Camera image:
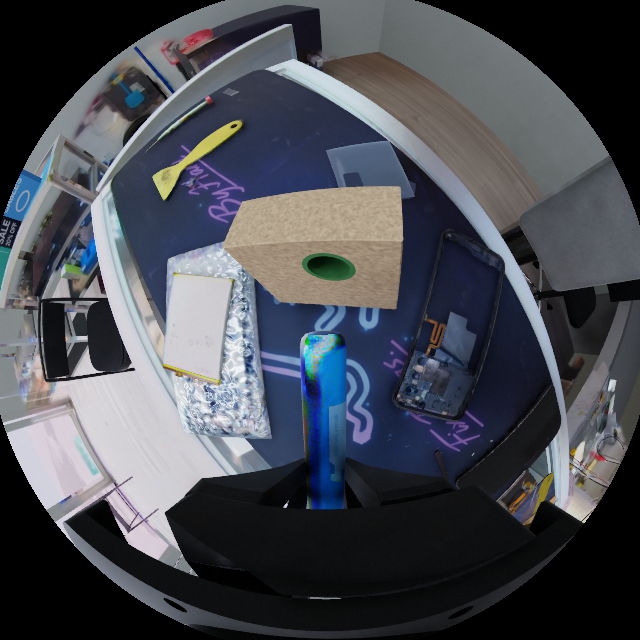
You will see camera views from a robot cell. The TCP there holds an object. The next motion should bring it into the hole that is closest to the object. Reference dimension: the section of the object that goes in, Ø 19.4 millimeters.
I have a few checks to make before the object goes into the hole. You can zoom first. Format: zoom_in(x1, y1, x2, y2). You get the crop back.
zoom_in(230, 200, 520, 490)
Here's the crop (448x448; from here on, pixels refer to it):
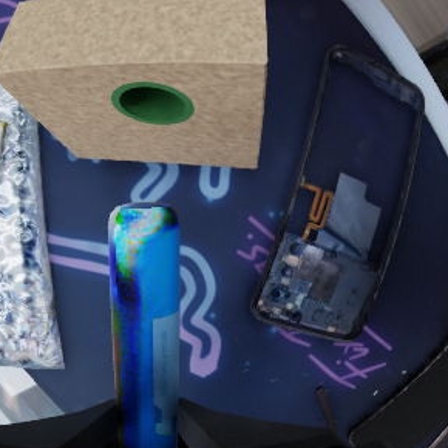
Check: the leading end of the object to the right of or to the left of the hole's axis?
right
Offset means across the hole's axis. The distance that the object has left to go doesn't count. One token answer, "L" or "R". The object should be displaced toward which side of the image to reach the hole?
L
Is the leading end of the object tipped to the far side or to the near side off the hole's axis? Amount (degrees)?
17° to the near side
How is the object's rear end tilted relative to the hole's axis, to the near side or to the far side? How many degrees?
17° to the far side
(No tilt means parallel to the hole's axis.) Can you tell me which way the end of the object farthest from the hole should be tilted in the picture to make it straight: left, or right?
Left
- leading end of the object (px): (143, 202)
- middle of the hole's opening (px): (152, 105)
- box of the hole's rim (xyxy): [119, 86, 186, 121]
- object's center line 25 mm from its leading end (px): (144, 292)
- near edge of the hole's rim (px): (155, 87)
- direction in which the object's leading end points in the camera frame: [-0.02, -1.00, -0.02]
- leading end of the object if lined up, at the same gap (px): (135, 201)
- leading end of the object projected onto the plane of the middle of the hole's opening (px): (159, 106)
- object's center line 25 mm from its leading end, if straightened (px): (127, 295)
